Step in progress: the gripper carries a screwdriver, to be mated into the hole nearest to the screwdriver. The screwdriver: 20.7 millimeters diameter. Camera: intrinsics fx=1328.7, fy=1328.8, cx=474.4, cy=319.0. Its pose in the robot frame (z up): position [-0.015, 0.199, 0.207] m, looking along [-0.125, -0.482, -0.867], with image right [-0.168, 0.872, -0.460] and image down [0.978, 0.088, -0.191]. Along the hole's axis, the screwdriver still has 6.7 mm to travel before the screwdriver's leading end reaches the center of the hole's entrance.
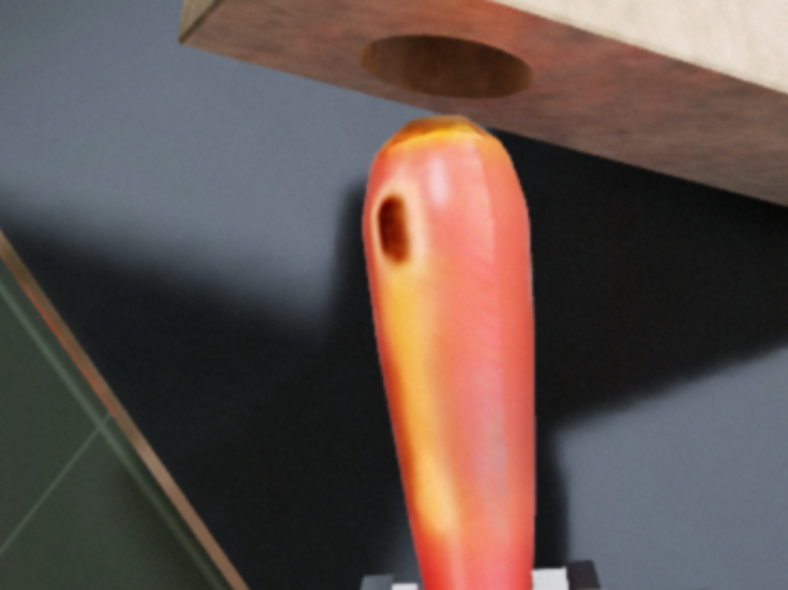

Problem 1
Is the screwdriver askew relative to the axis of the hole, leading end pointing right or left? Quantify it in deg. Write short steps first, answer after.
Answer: Leading end at (436, 121)
50 mm back along its center line: (472, 520)
If it were straight, that would be at (386, 522)
The difference has a component of 86.9 px right
At about 8.2 px/mm, that's 86.9 / 8.2 = 10.6 mm
Its back end leans asin(10.6 / 50) = 12° that way, so its leading end points left
Answer: left, 12°
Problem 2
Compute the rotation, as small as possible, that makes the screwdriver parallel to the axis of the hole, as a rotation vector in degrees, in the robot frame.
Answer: [1, -12, -7]
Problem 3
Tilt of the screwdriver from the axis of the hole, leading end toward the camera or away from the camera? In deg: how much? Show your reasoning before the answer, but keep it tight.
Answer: If it were straight, the screwdriver would be seen about 73° from end-on
It's seen about 80° from end-on
Its back end leans 80 - 73 = 7° away from the camera, so its leading end points toward the camera
Answer: toward, 7°
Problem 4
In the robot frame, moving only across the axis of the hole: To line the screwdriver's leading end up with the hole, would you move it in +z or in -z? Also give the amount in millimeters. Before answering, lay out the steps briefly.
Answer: Move right ≈ 0.5 mm, along [-0.05, 0.85, -0.52]
Move away from the camera ≈ -0.7 mm, along [0.03, -0.52, -0.85]
z: 0.5 × -0.52 + -0.7 × -0.85 = 0.3 mm
Answer: +z, 0.3 mm
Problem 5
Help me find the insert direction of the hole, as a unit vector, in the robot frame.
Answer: [-1.00, -0.06, 0.00]
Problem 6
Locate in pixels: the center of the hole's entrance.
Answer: (446, 68)
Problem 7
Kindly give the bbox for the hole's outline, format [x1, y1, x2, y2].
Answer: [358, 34, 534, 98]
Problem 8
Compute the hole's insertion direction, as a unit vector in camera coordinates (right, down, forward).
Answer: [0.11, -0.98, 0.16]
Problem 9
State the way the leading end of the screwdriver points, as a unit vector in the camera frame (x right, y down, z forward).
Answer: [-0.09, -1.00, 0.03]
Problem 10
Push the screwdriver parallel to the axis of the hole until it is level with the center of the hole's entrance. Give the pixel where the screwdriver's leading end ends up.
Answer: (442, 70)
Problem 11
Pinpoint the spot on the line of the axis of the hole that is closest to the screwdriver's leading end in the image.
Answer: (439, 120)
